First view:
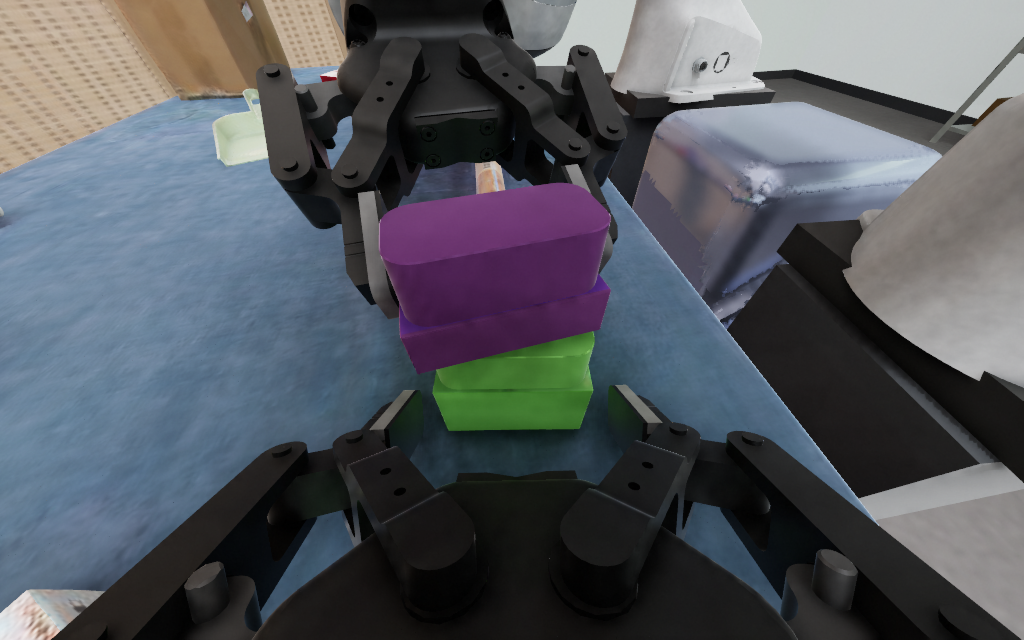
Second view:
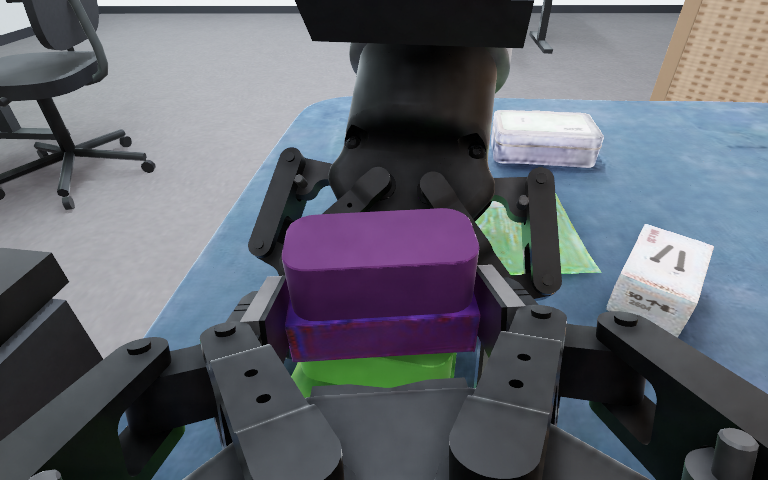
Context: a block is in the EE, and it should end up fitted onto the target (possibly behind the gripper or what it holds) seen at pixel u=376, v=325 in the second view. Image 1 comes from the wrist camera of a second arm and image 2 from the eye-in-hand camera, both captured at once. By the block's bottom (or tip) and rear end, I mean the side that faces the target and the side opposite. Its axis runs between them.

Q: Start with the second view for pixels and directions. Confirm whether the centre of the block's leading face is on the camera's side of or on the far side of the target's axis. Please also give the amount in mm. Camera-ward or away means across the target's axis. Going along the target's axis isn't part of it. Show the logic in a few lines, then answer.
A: The second view: bottom at (382, 323), target at (376, 325)
The first view: bottom at (502, 319), target at (509, 325)
Let g be the gap along the axis, d the offset away from the second view's camera, and s the offset to the right in the second view
s ≈ 2.5 mm
In the second view it looks 0.7 mm out along the axis: 0.67 g + 0.74 d - 0.01 s = 0.7
In the first view it looks 2.6 mm out along the axis: 0.65 g - 0.74 d - 0.17 s = 2.6
Solving: g = 2.8 mm, d = -1.6 mm
Final answer: Camera's side, 1.6 mm
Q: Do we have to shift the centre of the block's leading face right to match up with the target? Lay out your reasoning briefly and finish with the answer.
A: Bottom at (382, 323), target at (376, 325)
Gap along the axis ≈ 2.8 mm
Pushed straight on, it lands at (382, 328)
Its miss has a component of 6.5 px right
Scale that way ≈ 2.62 px/mm
Offset = 6.5 / 2.62 = 2.5 mm
Final answer: No
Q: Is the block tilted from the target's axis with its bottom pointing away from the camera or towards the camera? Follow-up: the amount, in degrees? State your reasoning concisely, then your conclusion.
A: Bottom at (382, 323)
30 mm back along its center line: (380, 263)
If it were straight, that would be at (381, 262)
The difference has a component of 1.1 px towards the camera
At about 1.92 px/mm, that's 1.1 / 1.92 = 0.6 mm
Its rear end leans asin(0.6 / 30) = 1° that way, so its bottom points away from the camera
Final answer: Away, 1°
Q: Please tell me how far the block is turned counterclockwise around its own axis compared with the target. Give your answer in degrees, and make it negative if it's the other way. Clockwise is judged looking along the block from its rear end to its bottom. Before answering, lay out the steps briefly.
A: Across its bottom, its midline runs from (297, 328) to (467, 318)
Matched to the target, that would run from (302, 310) to (468, 337)
So it's rolled about 16° counterclockwise
Final answer: 16
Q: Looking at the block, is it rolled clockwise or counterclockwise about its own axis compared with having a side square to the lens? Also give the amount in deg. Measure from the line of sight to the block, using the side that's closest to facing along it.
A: Counterclockwise, 1°
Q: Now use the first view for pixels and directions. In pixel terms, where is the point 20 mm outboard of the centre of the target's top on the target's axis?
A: (508, 285)
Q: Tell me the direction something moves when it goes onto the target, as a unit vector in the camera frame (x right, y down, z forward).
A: [0.02, 0.66, 0.75]
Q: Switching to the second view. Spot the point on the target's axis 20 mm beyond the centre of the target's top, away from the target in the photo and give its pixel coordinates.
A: (374, 287)
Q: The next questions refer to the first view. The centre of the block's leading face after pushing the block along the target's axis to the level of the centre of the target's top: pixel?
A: (502, 323)
